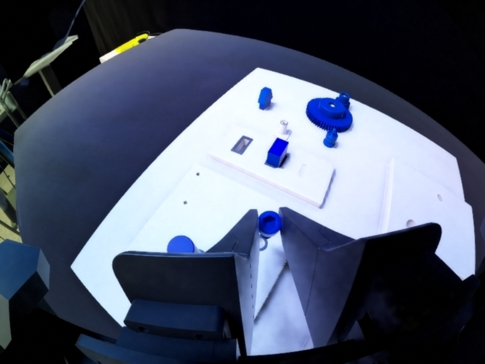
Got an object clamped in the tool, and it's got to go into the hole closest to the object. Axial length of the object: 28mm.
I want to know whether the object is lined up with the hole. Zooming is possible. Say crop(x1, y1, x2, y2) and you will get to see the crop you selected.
crop(200, 180, 300, 280)
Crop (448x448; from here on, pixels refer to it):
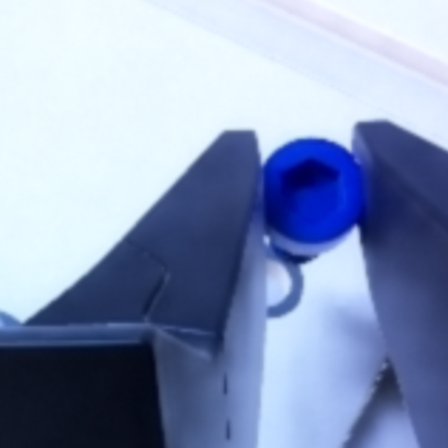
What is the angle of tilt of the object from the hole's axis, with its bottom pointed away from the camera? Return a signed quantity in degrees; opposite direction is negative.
8.8
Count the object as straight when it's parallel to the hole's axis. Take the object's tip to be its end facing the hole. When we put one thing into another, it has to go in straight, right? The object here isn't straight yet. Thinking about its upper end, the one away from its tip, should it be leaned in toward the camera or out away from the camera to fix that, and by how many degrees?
Out away from the camera, 8.8 degrees.
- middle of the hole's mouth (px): [264, 281]
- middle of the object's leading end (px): [297, 237]
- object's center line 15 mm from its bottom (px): [304, 214]
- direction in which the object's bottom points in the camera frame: [0.05, 0.42, 0.90]
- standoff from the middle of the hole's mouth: 25 mm
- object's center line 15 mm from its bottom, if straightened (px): [308, 197]
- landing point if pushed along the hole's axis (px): [282, 286]
